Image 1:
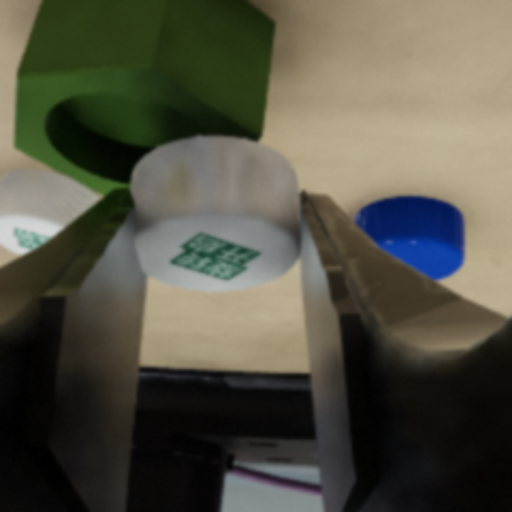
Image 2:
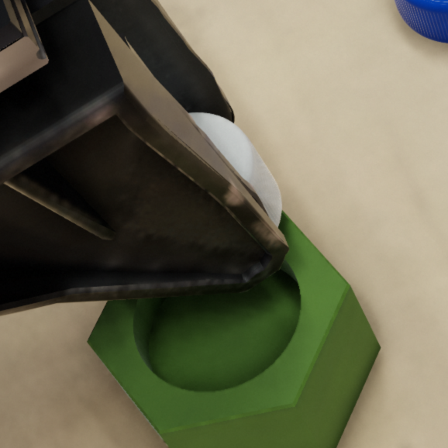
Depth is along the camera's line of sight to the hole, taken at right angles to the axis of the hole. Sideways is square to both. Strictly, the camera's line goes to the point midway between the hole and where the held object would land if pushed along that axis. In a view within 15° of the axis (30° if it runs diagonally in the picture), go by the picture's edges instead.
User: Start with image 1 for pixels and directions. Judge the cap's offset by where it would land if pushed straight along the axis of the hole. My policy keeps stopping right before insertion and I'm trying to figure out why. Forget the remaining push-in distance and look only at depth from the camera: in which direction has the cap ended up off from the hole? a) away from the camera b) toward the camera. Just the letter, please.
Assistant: a
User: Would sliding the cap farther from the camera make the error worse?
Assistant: Yes
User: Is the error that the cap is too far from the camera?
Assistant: Yes
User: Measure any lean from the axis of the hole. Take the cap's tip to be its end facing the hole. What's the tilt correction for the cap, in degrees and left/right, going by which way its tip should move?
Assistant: 6.6° right
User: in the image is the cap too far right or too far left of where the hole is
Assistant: too far right
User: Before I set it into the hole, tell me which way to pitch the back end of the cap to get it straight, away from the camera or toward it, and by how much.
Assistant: Away from the camera by 4.7°
